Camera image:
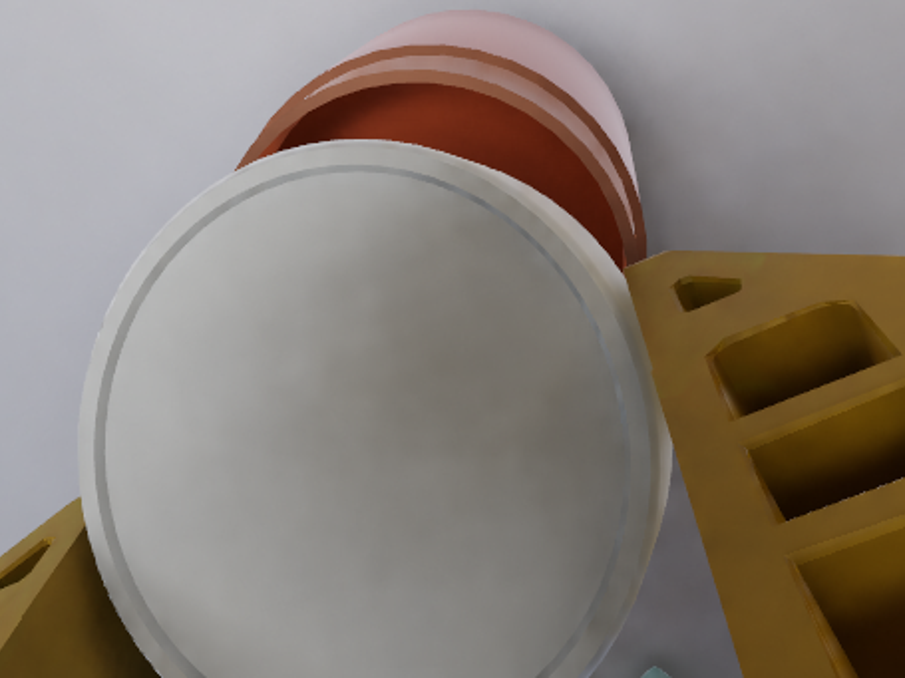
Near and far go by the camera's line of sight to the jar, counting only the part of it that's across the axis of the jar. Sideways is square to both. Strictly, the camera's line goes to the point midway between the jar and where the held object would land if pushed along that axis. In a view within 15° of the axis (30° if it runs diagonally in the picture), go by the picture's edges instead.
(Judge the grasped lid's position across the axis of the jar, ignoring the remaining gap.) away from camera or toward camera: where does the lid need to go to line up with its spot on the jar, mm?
toward camera, 9.2 mm

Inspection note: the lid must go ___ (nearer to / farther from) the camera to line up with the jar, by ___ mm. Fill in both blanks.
Nearer to, 9.2 mm

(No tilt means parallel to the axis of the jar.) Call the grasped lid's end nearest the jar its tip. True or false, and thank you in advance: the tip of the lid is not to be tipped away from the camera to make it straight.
True

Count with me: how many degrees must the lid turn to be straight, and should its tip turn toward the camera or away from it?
14 degrees, toward the camera.

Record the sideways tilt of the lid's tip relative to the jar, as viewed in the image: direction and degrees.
Right, 15°

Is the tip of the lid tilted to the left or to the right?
The tip is tilted to the right.
